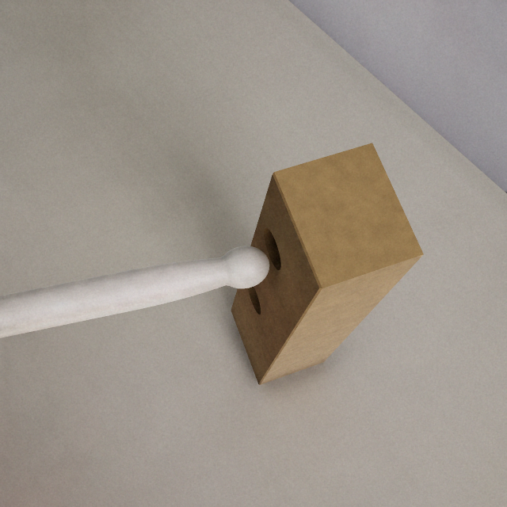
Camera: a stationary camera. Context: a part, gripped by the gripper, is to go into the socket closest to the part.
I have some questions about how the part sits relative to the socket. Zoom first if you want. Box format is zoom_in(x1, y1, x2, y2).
zoom_in(100, 170, 290, 360)
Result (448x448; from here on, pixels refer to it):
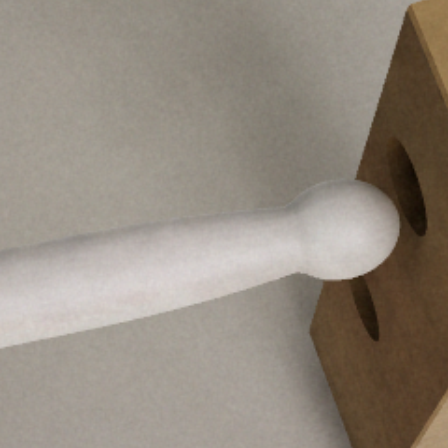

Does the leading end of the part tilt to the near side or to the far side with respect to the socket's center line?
near side

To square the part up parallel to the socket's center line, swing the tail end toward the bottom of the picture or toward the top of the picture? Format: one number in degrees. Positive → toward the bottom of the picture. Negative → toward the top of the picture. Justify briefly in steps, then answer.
Leading end at (398, 217)
50 mm back along its center line: (73, 283)
If it were straight, that would be at (83, 319)
The difference has a component of 37.5 px toward the top of the picture
At about 6.79 px/mm, that's 37.5 / 6.79 = 5.5 mm
Its tail end leans asin(5.5 / 50) = 6° that way, so its leading end points toward the bottom of the picture
Answer: +6
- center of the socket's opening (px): (406, 186)
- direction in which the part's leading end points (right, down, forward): [0.97, -0.19, 0.15]
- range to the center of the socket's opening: 28.1 cm
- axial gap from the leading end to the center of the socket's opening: 1.8 mm
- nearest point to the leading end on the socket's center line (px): (395, 189)
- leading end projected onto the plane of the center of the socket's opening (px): (409, 213)
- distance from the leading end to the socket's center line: 5.4 mm
